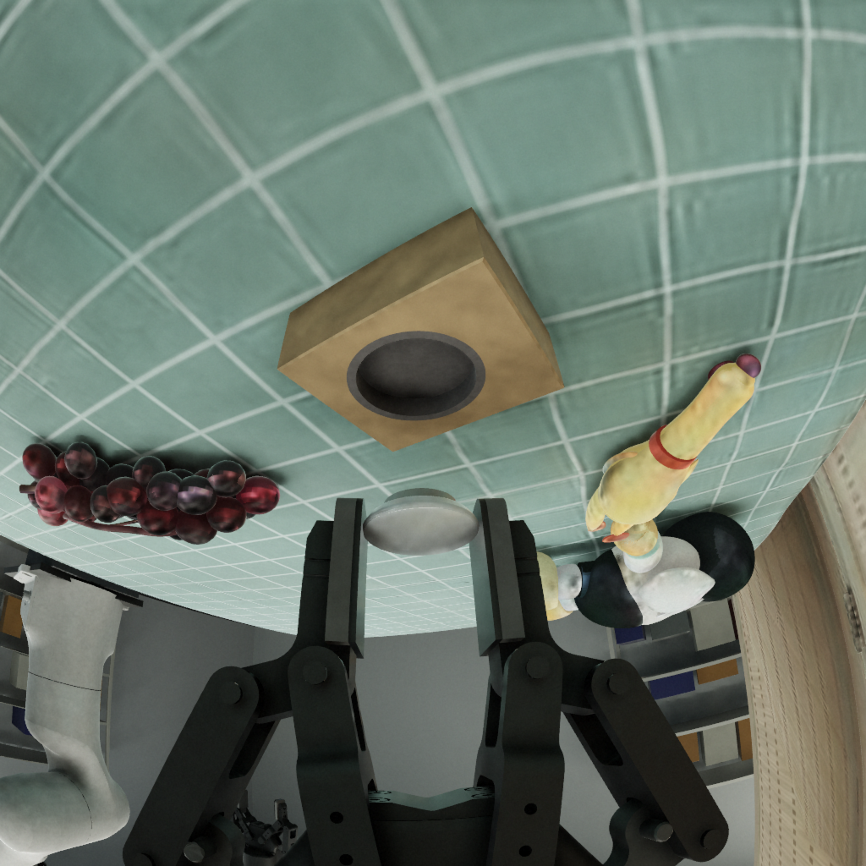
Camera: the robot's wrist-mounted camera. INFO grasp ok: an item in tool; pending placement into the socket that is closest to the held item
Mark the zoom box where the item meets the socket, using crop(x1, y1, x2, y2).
crop(270, 290, 560, 580)
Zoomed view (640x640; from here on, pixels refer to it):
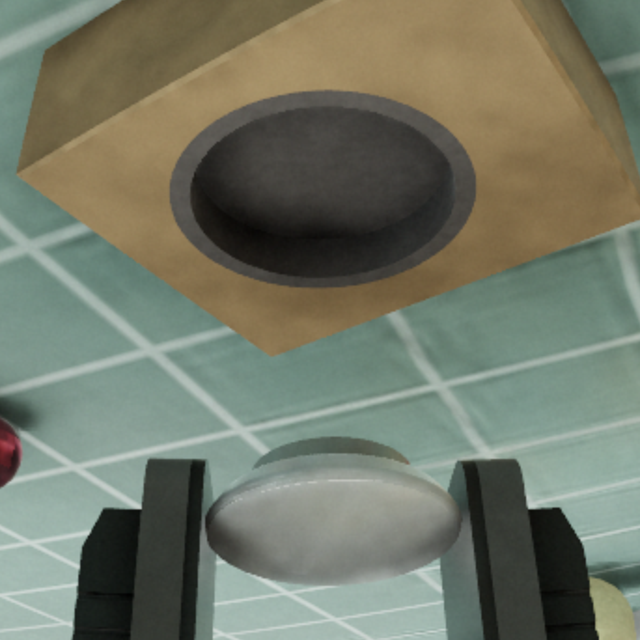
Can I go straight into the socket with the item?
Not yet. Swing the item's back end 5 degrees away from the viewer, pivoting on its leading end. Shift the item 14.8 mm toward the viewer. Then guide it straight in.
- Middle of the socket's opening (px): (323, 200)
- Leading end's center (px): (331, 478)
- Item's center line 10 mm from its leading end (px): (333, 555)
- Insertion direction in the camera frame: [-0.05, -0.84, 0.54]
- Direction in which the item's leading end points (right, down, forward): [-0.04, -0.79, 0.61]
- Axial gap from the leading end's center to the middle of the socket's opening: 29.9 mm
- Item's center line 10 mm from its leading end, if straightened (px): (334, 557)
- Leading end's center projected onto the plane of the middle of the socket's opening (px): (324, 271)
